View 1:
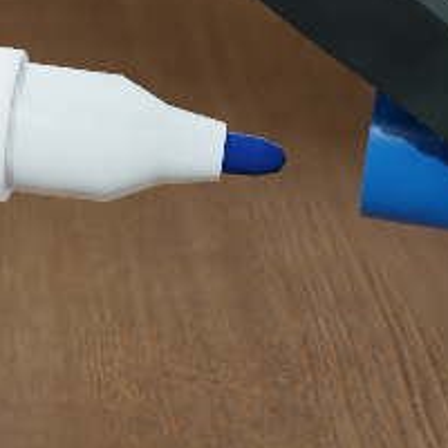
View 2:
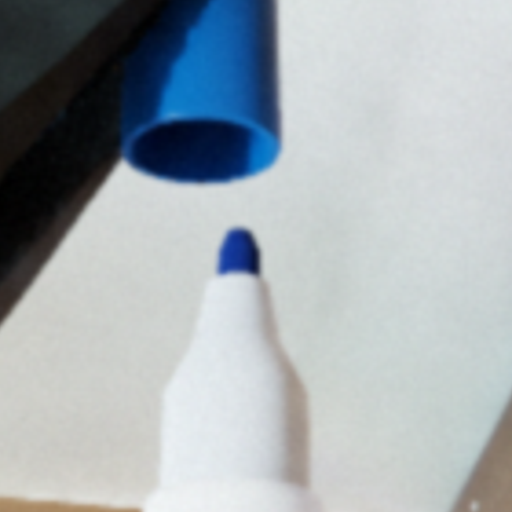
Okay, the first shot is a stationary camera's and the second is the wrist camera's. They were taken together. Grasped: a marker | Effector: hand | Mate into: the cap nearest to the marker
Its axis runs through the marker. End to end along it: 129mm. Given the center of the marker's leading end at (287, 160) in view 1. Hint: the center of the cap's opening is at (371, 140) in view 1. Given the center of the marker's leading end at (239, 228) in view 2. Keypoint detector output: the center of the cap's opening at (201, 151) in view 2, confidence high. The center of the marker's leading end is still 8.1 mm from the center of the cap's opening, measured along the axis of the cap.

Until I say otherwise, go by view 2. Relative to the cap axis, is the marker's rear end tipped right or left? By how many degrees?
left, 1 degree

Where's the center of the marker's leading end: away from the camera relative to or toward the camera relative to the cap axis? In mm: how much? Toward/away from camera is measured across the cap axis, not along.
away, 0.3 mm

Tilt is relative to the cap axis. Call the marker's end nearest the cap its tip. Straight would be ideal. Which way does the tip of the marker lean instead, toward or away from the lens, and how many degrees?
Away from the lens, 8°
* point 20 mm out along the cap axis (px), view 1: (174, 109)
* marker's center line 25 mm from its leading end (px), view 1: (41, 128)
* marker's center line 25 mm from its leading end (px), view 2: (234, 477)
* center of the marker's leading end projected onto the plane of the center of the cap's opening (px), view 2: (239, 152)
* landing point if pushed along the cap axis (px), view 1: (367, 173)

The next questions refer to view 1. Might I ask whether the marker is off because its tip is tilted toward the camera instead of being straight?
No

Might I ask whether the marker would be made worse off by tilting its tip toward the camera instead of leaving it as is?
No
